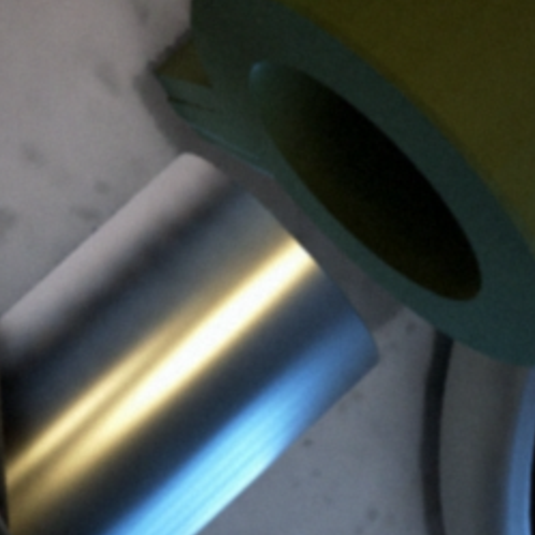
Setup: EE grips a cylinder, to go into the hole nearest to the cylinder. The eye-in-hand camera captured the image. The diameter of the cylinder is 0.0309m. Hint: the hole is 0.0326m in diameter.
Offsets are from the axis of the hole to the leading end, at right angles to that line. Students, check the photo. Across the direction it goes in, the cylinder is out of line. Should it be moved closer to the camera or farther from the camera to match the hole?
Closer
